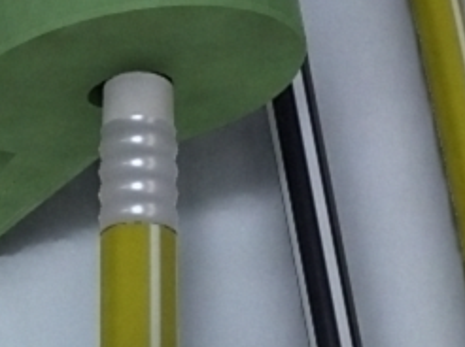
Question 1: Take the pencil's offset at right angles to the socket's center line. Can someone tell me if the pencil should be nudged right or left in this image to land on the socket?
It should be nudged left.
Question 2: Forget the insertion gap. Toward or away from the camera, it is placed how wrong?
Too much toward the camera
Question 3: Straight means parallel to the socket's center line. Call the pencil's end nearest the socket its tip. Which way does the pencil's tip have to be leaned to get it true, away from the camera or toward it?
Toward
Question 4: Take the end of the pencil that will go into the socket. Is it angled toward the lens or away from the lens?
Away from the lens
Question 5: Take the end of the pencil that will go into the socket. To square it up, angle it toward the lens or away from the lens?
Toward the lens
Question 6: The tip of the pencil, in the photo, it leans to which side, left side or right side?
right
